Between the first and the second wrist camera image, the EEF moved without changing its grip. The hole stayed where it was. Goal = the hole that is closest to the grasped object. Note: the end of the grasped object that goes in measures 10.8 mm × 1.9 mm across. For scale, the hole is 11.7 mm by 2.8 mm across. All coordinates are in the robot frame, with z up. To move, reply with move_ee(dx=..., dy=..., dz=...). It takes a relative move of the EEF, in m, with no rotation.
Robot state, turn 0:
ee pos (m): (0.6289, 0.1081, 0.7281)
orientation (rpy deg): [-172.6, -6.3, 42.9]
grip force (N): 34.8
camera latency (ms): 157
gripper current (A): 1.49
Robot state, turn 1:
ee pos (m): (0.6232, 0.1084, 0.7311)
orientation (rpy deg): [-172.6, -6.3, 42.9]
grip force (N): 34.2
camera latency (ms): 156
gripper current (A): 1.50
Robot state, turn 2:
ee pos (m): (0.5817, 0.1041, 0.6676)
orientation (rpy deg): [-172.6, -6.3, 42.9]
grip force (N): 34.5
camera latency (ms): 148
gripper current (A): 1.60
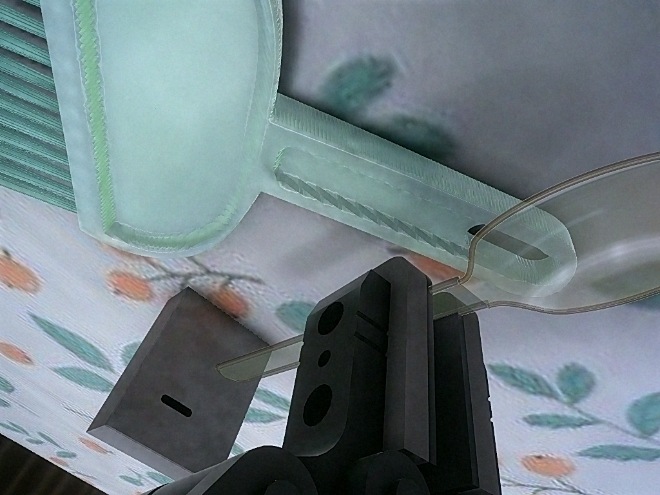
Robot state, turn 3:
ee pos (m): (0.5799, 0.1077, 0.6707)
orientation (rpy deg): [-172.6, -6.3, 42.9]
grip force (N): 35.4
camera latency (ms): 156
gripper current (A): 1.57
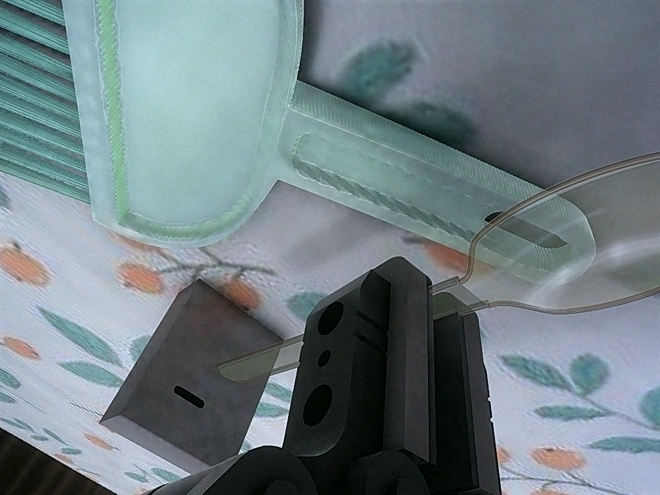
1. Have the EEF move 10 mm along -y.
move_ee(dx=0.0000, dy=-0.0100, dz=0.0000)
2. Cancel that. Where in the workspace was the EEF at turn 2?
(0.5817, 0.1041, 0.6676)
